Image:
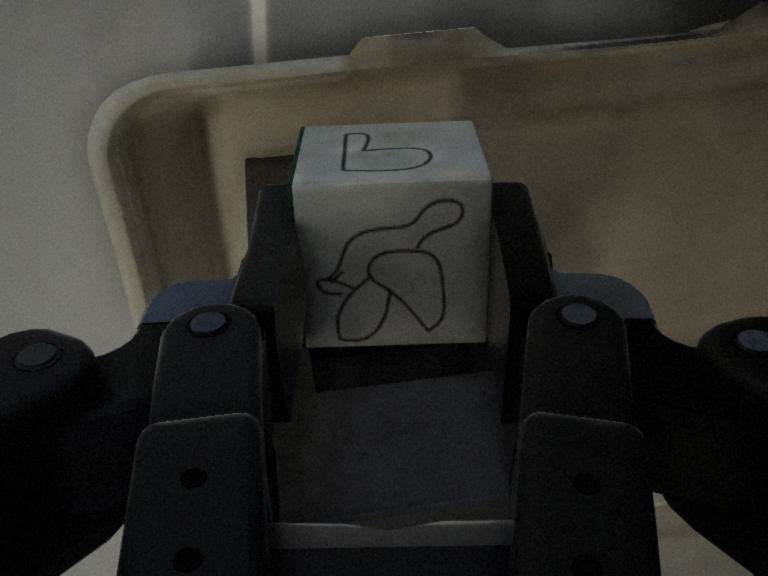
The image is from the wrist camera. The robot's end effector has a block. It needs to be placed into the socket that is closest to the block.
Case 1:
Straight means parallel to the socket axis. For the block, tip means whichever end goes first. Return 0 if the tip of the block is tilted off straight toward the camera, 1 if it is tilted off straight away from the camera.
0
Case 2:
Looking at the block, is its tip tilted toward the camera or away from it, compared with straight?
toward
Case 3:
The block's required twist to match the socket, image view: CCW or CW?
CCW
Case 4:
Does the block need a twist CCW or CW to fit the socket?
It needs an 8.7° twist CCW.
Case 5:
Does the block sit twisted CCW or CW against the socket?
It sits twisted 8.7° CW.
